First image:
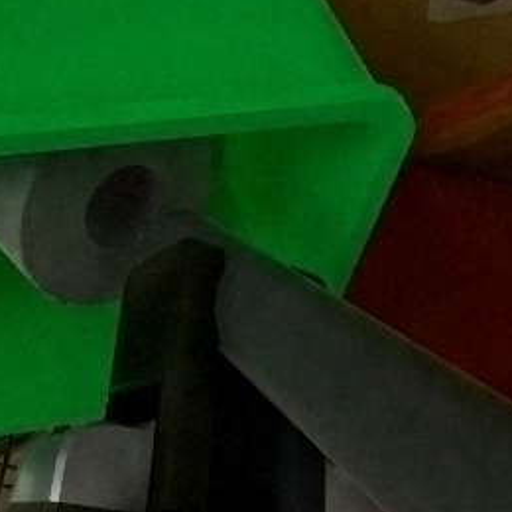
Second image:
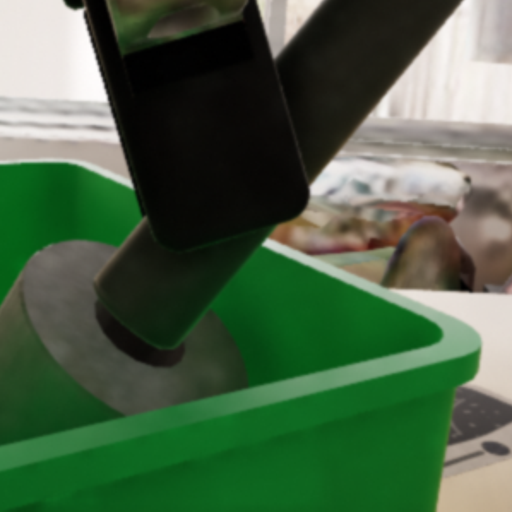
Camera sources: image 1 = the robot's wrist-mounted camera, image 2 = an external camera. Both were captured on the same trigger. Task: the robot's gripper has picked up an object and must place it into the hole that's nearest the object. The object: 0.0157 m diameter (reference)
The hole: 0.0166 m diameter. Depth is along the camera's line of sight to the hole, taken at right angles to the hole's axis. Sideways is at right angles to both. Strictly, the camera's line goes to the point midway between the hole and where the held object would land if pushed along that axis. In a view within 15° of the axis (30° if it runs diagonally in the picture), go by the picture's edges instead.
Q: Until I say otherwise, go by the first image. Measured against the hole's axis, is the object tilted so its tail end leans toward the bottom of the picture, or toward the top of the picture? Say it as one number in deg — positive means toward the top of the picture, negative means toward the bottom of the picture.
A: 0
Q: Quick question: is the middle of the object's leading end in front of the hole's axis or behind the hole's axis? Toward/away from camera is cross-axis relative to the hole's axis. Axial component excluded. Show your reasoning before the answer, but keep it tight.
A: The first image: leading end at (174,247), hole at (124,207)
The second image: leading end at (129,318), hole at (140,327)
Let g be the gap along the axis, d the offset away from the first image's camera, and s the offset downward in the first image
s ≈ 0.2 mm
In the first image it looks 12.0 mm out along the axis: 0.71 g + 0.71 d = 12.0
In the second image it looks 0.1 mm out along the axis: 0.84 g - 0.53 d + 0.1 s = 0.1
Solving: g = 6.6 mm, d = 10.3 mm
Final answer: Behind
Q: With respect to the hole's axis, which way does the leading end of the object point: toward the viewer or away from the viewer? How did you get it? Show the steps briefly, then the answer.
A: If it were straight, the object would be seen about 50° from end-on
It's seen about 28° from end-on
Its tail end leans 50 - 28 = 22° toward the viewer, so its leading end points away from the viewer
Final answer: Away
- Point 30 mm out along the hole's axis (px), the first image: (233,292)
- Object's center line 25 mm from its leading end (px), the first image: (234,293)
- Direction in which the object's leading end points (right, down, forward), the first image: [-0.37, -0.22, 0.90]
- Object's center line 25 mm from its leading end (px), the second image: (237,187)
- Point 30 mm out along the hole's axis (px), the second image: (240,186)
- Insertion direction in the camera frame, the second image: [-0.51, 0.77, 0.39]
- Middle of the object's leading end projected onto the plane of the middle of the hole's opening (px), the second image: (108,349)
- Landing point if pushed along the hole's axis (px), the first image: (154,231)
